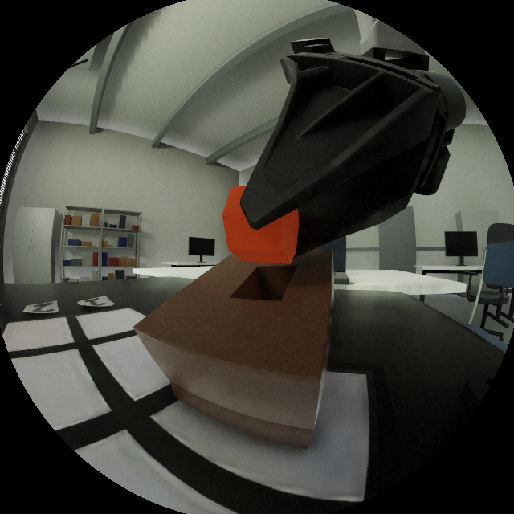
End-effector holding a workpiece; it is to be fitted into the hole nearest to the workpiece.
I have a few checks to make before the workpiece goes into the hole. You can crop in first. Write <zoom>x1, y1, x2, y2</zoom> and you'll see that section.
<zoom>190, 210, 320, 340</zoom>
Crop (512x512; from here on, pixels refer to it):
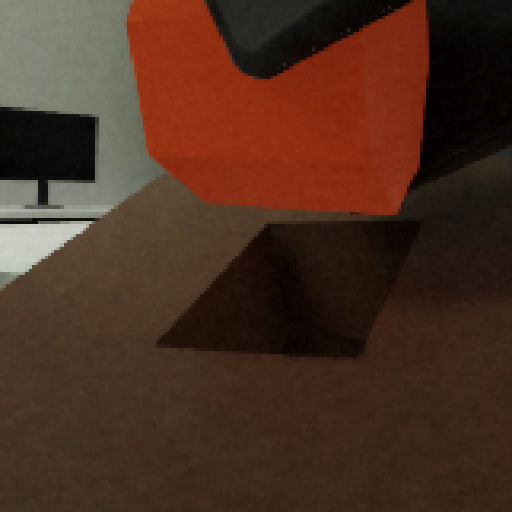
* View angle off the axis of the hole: 64.1°
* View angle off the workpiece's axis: 66.7°
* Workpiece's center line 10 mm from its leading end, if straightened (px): (298, 90)
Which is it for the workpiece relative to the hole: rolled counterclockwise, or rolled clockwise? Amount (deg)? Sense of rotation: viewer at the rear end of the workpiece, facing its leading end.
Counterclockwise, 0.1°
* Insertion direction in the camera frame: [0.18, 0.93, 0.31]
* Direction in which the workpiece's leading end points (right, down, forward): [0.11, 0.91, 0.39]
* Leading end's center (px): (315, 183)
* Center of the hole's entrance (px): (303, 277)
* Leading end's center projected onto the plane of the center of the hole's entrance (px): (330, 273)
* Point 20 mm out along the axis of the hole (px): (270, 100)
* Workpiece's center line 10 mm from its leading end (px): (306, 91)
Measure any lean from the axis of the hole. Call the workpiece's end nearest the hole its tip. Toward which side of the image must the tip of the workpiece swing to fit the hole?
Right
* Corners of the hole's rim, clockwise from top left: (267, 223), (423, 219), (357, 358), (153, 345)
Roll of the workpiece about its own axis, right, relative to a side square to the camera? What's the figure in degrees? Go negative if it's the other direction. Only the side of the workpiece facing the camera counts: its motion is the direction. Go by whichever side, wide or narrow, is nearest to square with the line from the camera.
-20.1
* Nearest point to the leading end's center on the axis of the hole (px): (286, 188)
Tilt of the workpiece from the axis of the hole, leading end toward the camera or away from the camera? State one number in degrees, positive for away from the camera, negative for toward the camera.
+4.7
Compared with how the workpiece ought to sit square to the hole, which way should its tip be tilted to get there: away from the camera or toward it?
Toward it
